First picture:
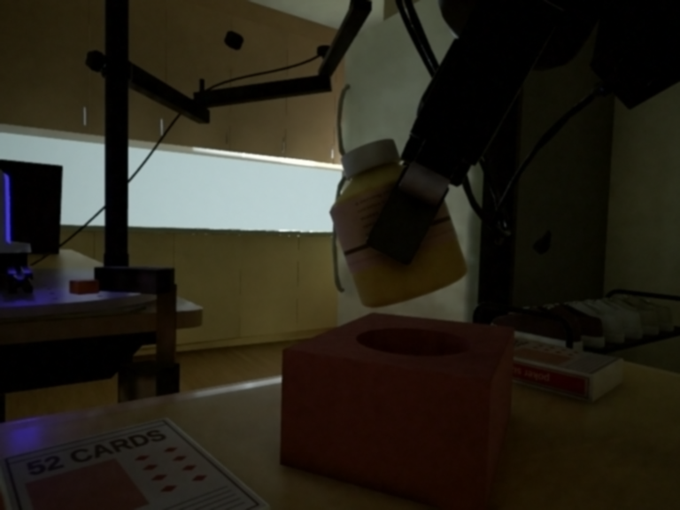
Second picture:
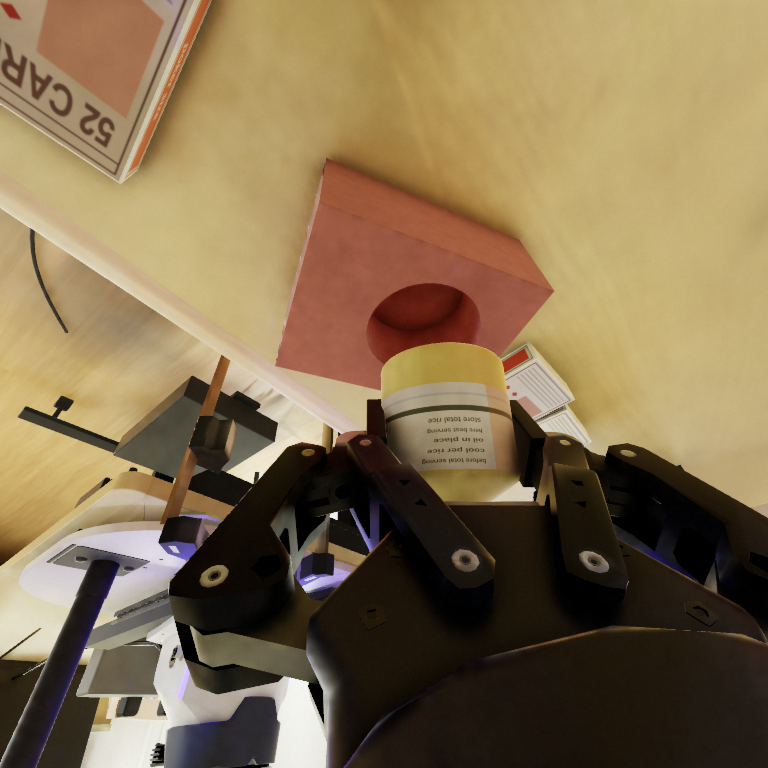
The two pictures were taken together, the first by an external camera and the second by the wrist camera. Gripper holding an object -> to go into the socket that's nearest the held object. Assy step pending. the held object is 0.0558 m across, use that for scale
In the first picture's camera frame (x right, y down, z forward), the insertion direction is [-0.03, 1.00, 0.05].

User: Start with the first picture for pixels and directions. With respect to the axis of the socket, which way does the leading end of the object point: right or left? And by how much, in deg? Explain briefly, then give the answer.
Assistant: Leading end at [415, 291]
50 mm back along its center line: [382, 195]
If it were straight, that would be at [419, 189]
The difference has a component of 36.4 px left
At about 2.06 px/mm, that's 36.4 / 2.06 = 17.7 mm
Its back end leans asin(17.7 / 50) = 21° that way, so its leading end points right
Answer: Right, 21 deg

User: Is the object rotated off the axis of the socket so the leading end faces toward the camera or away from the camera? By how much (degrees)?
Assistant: 0 deg

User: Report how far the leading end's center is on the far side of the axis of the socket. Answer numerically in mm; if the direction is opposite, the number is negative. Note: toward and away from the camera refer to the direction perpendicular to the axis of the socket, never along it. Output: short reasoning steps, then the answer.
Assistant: The first picture: leading end at [415, 291], socket at [413, 340]
The second picture: leading end at [440, 367], socket at [423, 333]
Let g be the gap along the axis, d the offset away from the first picture's camera, and s the offset to the right in the first picture
s ≈ 0.4 mm
In the first picture it looks 23.6 mm out along the axis: 0.97 g + 0.23 d = 23.6
In the second picture it looks 4.1 mm across the axis (right is positive): -0.94 d + 0.35 s = 4.1
Solving: g = 25.3 mm, d = -4.2 mm
Answer: -4.2
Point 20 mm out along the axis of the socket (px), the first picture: [414, 301]
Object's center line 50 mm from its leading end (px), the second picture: [449, 478]
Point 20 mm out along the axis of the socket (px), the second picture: [429, 360]
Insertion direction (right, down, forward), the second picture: [-0.06, -0.72, 0.69]
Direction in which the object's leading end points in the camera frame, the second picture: [-0.01, -0.92, 0.39]
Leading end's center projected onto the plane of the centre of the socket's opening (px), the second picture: [432, 333]
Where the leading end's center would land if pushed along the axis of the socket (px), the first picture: [413, 342]

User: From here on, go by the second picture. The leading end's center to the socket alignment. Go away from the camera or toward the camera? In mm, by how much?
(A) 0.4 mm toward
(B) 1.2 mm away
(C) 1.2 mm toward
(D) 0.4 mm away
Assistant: C
